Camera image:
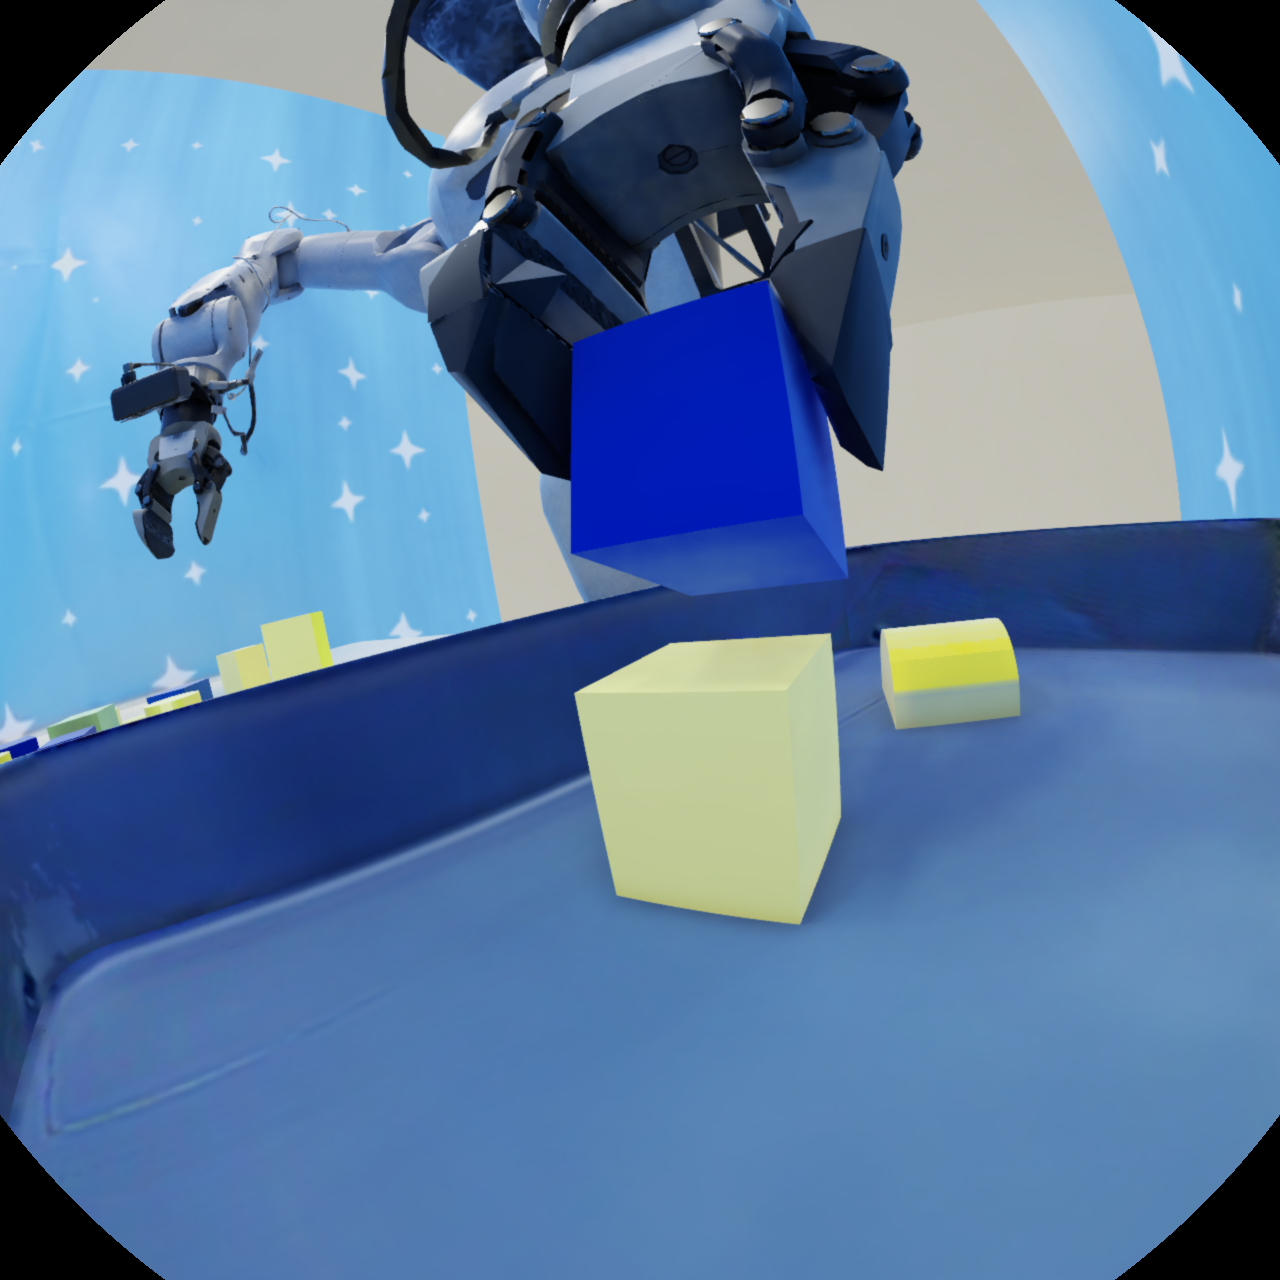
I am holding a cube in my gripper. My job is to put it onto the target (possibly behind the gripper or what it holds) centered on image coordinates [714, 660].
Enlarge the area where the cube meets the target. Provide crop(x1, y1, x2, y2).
crop(470, 210, 1020, 760)
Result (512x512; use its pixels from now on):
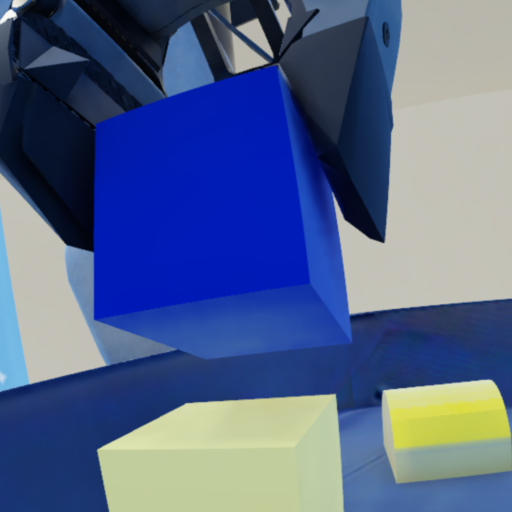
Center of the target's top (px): [227, 419]
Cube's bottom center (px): [243, 331]
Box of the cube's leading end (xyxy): [93, 283, 352, 359]
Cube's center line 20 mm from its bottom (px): [233, 206]
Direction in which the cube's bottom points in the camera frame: [0.03, 0.99, -0.10]
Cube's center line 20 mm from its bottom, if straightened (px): [220, 196]
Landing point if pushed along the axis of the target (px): [255, 414]

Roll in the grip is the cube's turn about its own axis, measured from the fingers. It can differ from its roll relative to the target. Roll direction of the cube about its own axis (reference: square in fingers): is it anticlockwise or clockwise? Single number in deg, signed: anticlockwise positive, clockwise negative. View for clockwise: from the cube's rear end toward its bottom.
1

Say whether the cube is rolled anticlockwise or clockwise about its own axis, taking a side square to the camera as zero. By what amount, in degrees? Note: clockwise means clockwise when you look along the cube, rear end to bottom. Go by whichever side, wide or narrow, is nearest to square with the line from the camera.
18 degrees clockwise

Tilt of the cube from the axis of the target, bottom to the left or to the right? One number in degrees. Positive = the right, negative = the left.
-5

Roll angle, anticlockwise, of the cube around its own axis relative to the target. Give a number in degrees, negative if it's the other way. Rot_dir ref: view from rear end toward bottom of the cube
2

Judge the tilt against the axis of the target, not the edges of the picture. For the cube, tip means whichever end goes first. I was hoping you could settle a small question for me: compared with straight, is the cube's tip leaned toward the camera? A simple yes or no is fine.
Yes

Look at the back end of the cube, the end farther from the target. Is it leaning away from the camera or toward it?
Away
